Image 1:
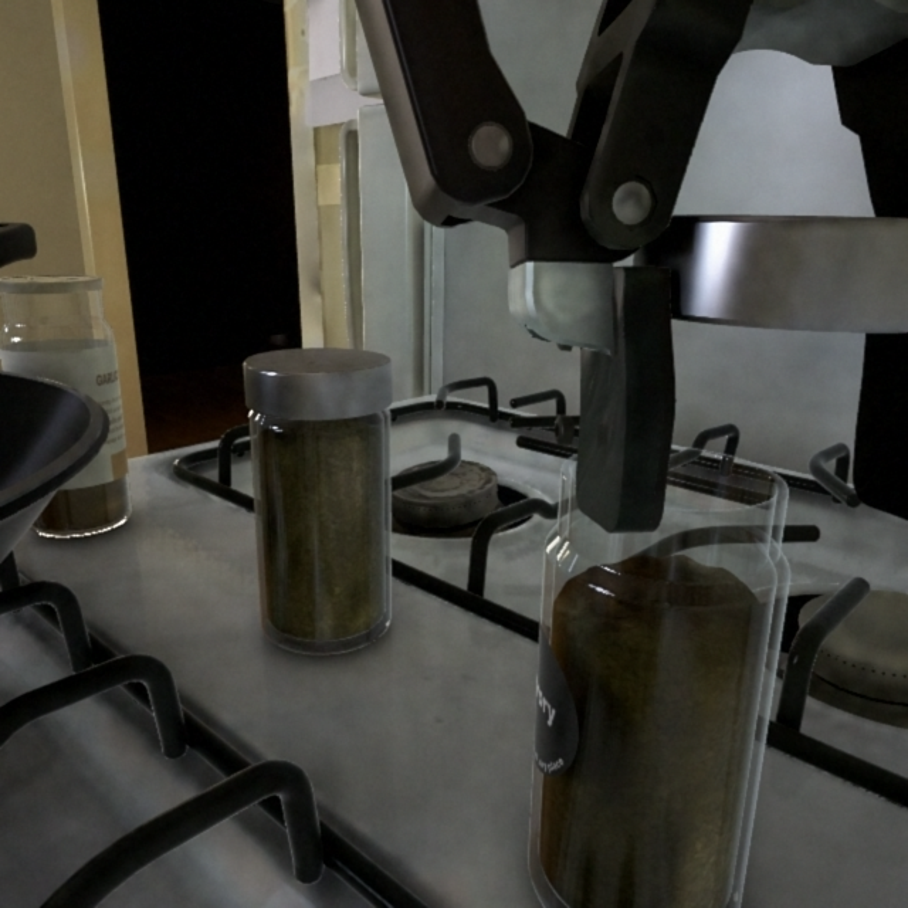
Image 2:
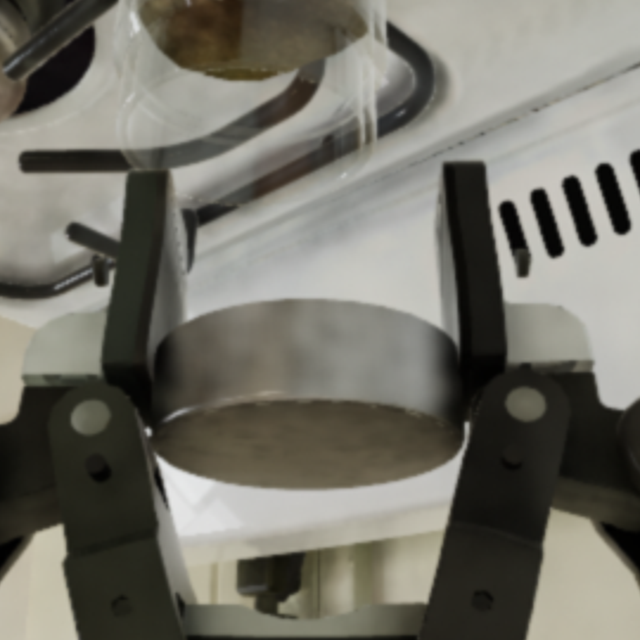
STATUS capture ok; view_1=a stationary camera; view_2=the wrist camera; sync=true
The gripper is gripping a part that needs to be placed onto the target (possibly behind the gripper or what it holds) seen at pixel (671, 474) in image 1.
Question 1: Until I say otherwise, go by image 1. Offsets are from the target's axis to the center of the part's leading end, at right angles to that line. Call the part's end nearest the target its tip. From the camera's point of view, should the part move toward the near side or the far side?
Toward the far side.
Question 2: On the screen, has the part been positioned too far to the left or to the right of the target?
It has been positioned too far to the right.
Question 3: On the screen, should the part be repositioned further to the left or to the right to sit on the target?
It should be repositioned further to the left.
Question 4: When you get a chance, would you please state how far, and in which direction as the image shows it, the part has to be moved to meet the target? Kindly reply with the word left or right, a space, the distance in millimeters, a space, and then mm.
left 14 mm
